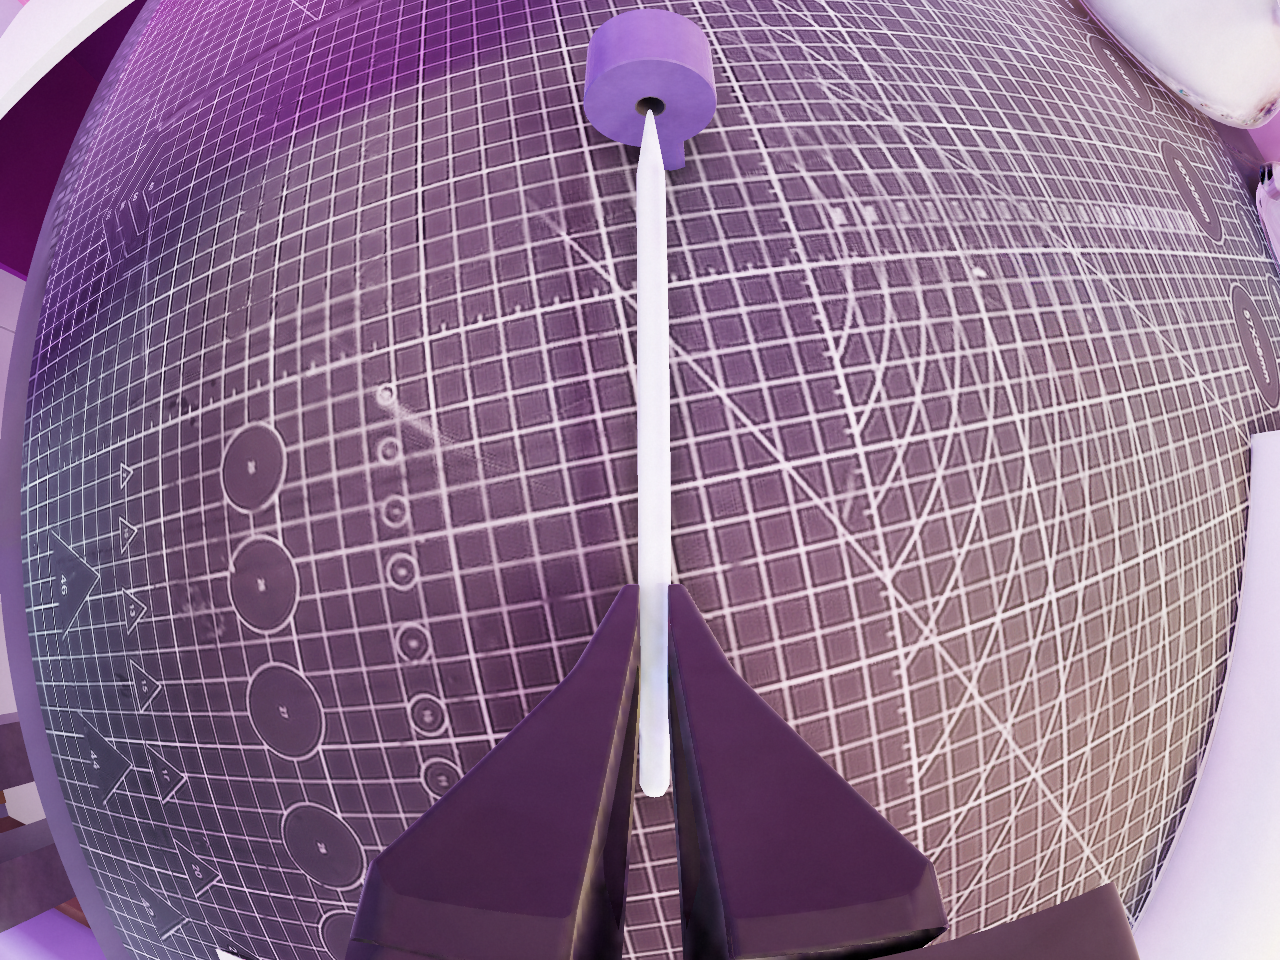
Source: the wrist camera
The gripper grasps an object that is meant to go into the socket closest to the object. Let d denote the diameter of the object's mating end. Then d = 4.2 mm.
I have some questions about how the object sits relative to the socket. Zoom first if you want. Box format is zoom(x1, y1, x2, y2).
zoom(600, 50, 730, 180)
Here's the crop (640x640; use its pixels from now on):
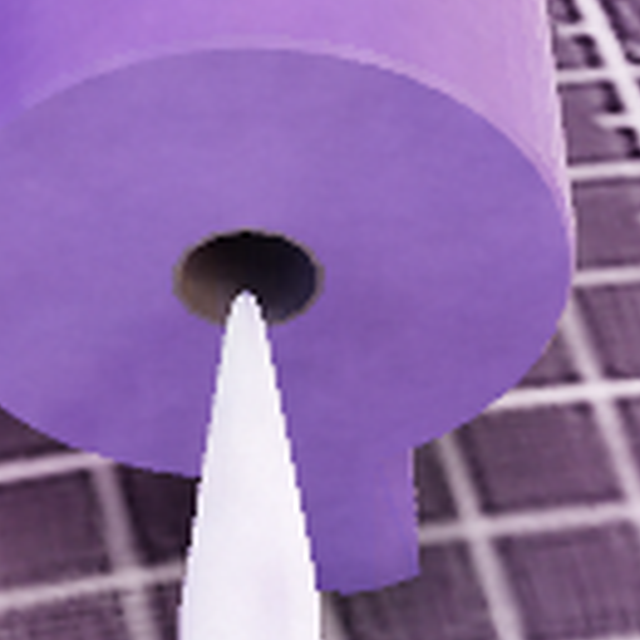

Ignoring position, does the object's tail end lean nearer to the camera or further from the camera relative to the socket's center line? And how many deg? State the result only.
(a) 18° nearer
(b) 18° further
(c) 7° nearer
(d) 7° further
d

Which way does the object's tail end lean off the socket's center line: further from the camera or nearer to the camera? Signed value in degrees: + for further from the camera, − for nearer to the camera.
7

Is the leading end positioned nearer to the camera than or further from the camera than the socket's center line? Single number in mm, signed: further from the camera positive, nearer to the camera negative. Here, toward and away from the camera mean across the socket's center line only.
-1.6

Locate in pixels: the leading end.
(245, 299)

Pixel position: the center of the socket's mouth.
(248, 279)

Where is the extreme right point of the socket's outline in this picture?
(318, 278)

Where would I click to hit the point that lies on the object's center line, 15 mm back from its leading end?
(249, 547)

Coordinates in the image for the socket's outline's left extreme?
(177, 281)

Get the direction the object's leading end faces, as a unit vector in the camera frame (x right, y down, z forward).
[-0.01, -1.00, 0.01]

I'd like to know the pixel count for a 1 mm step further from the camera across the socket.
13.8

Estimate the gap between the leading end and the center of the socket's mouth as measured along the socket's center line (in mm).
3.0 mm

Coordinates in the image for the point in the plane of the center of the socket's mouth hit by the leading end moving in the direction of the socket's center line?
(244, 258)
